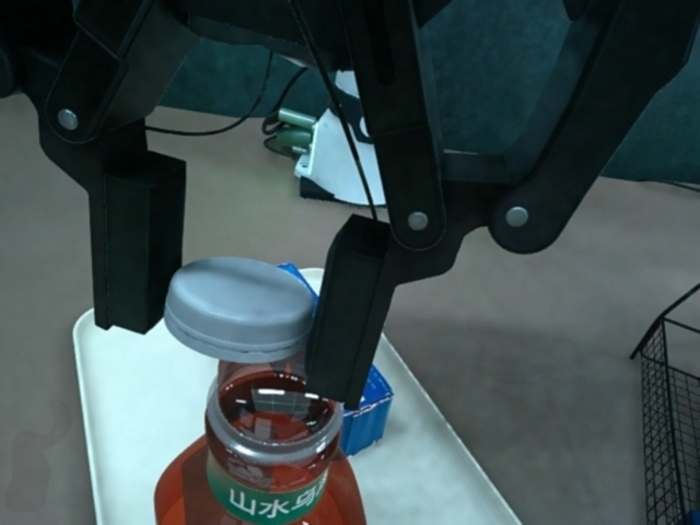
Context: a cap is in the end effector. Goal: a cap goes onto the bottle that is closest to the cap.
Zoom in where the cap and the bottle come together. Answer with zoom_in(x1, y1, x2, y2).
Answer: zoom_in(40, 125, 440, 525)
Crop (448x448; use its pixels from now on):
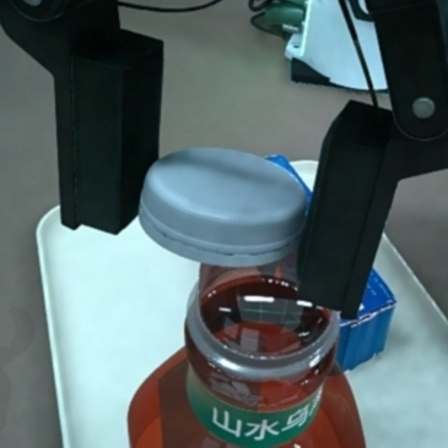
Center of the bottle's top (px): (270,272)
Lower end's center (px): (222,220)
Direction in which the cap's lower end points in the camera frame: [-0.25, 0.90, 0.35]
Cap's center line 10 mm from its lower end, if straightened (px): (224,190)
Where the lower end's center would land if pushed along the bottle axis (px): (221,247)

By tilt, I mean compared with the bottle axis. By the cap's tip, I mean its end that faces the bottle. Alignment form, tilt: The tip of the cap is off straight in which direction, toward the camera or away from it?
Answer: The tip is off straight by 15° toward the camera.

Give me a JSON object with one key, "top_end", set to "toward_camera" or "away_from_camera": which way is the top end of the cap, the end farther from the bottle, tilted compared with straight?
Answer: {"top_end": "away_from_camera"}

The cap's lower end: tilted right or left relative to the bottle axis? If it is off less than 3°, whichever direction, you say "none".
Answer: Left

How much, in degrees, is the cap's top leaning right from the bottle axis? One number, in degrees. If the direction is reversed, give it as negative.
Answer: 6

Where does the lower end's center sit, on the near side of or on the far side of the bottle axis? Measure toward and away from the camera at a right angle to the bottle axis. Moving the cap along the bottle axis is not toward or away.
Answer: Far side
